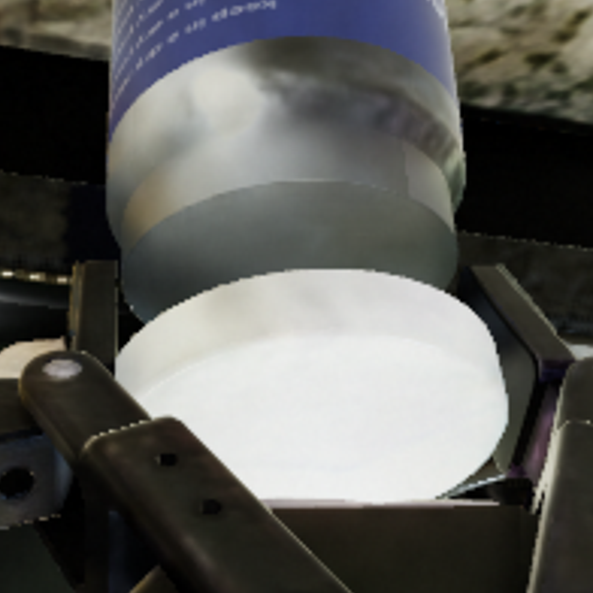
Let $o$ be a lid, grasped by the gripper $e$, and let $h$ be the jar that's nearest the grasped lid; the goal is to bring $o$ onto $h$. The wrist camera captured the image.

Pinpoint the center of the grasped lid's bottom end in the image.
(295, 396)

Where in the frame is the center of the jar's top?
(285, 285)

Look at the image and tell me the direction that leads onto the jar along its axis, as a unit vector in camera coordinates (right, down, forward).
[0.01, -0.92, 0.39]

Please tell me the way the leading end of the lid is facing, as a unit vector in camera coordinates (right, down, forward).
[-0.01, -0.84, 0.54]

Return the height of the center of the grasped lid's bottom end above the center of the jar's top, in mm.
19.4

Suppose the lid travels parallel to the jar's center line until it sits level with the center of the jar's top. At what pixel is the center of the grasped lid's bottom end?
(289, 298)

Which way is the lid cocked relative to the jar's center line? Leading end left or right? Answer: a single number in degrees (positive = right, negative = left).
-3

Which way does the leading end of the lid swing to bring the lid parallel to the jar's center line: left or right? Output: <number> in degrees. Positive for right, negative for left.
3

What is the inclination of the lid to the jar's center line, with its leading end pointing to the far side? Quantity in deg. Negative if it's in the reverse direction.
9

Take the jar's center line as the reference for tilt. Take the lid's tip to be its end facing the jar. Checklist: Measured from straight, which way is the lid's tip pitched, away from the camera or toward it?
The tip is pitched 9° away from the camera.

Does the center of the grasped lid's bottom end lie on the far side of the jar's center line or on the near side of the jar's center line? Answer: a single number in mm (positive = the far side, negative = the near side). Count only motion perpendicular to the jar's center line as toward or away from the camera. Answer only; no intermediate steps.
4.5

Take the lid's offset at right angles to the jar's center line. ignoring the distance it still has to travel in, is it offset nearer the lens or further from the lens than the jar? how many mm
further from the lens, 4.5 mm
